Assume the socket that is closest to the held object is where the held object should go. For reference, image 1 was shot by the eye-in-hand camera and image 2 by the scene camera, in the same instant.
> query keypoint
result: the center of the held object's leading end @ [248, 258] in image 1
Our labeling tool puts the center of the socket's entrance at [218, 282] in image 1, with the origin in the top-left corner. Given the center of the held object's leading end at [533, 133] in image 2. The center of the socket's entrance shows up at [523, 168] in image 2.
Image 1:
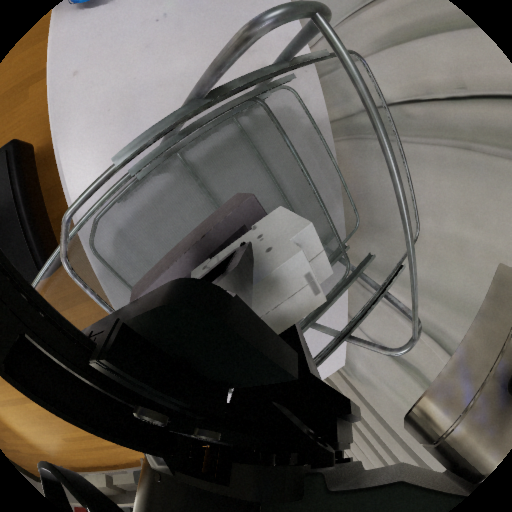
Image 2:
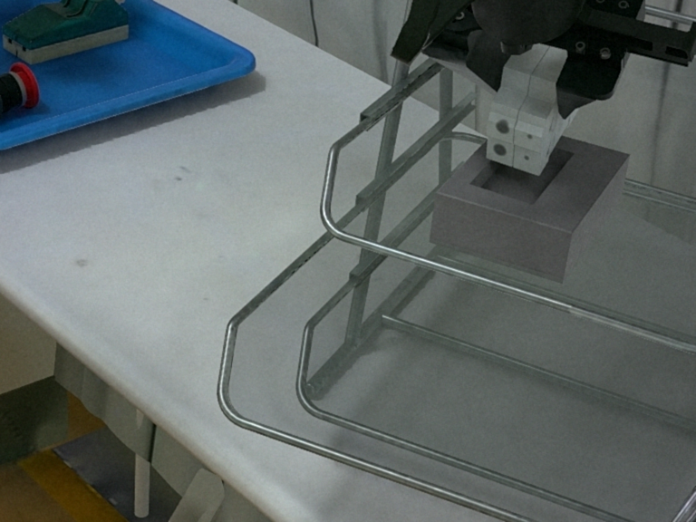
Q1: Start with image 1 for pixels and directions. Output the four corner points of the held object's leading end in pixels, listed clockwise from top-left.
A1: [188, 272], [280, 206], [304, 245], [221, 303]
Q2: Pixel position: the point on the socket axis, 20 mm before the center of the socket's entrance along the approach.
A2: [227, 295]
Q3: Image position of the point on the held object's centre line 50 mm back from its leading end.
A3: [269, 310]
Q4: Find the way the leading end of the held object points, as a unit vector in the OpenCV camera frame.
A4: [-0.22, -0.44, 0.87]
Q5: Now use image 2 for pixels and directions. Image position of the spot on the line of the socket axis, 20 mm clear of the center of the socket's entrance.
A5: [528, 136]
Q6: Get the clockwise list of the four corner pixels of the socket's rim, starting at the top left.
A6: [514, 134], [575, 151], [533, 204], [467, 185]
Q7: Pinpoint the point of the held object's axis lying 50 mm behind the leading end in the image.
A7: [540, 61]
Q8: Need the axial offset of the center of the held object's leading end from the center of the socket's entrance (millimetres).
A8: 10.8 mm
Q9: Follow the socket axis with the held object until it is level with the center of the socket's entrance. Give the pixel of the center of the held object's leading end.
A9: [530, 149]
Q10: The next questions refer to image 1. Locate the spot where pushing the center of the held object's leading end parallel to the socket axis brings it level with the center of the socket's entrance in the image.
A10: [241, 253]
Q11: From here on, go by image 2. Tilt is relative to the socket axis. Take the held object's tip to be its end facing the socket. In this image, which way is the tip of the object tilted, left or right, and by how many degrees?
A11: Right, 4 degrees
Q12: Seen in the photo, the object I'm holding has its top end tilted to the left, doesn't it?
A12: Yes
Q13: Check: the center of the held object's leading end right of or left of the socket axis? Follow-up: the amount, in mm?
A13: Right, 2.4 mm
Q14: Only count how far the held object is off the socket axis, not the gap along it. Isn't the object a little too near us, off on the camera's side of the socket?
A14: No
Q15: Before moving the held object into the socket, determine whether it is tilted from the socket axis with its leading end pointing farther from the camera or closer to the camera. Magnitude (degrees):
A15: Farther, 14°
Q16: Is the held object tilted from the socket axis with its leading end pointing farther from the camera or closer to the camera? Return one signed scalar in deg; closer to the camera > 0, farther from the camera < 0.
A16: -14
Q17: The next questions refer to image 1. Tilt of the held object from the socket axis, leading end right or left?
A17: Right
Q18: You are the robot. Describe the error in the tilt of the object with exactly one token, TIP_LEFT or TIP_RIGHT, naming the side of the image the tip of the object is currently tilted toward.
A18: TIP_RIGHT
